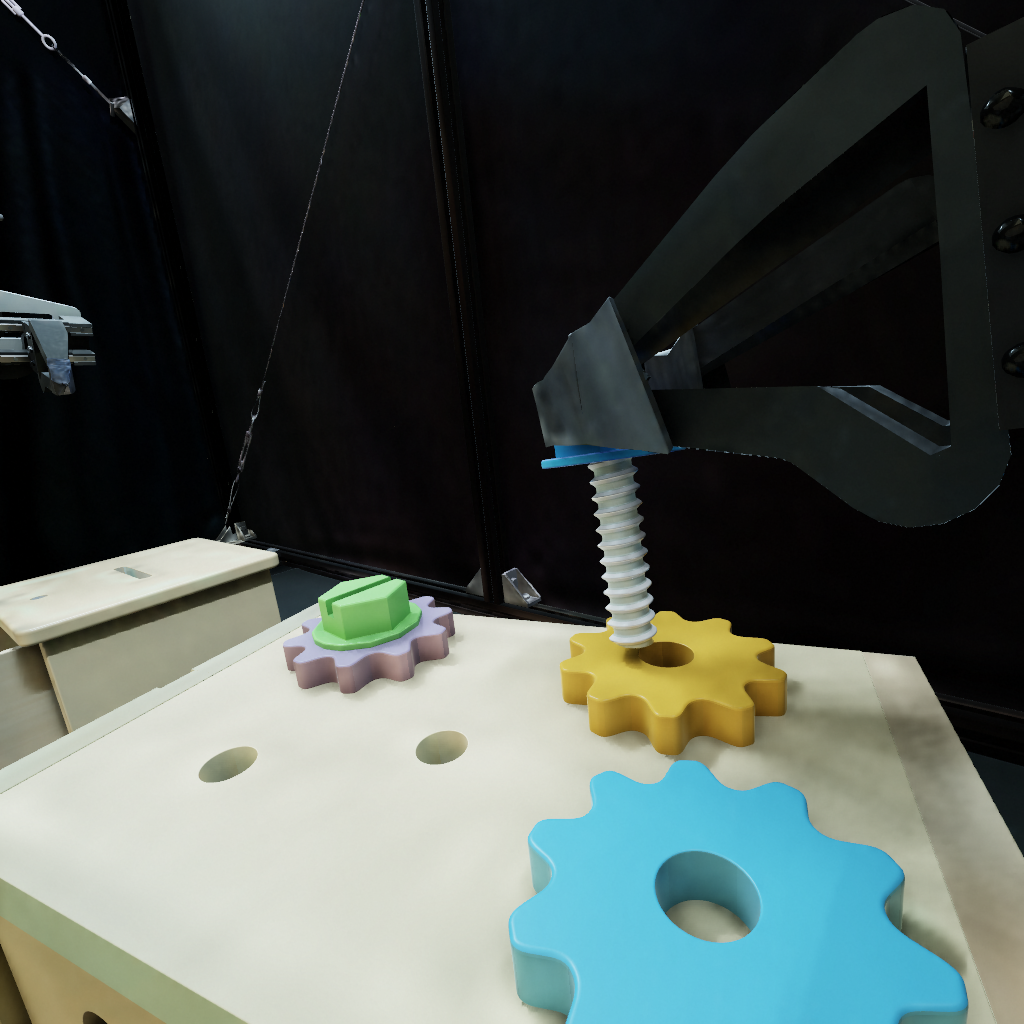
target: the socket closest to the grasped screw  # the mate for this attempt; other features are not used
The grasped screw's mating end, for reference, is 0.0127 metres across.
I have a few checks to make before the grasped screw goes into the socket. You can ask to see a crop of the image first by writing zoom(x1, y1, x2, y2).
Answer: zoom(500, 430, 800, 730)
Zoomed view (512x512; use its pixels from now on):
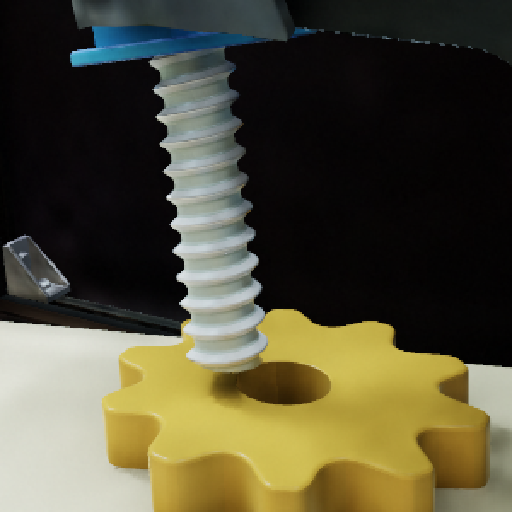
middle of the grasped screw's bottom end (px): (224, 362)
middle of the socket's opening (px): (283, 381)
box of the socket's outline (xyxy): [236, 360, 331, 404]
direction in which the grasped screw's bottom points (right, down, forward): [0.14, 0.99, 0.09]
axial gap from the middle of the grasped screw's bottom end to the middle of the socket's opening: 3.7 mm
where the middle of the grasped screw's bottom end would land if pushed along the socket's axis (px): (225, 385)
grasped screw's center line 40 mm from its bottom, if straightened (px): (208, 97)
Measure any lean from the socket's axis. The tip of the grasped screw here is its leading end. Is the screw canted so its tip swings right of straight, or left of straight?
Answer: Right
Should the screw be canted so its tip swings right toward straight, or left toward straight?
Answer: Left
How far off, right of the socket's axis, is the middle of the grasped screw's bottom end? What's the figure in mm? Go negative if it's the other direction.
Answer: -8.3
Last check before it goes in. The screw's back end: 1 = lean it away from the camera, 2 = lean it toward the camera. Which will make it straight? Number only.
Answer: 2
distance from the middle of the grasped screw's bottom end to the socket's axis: 8.4 mm
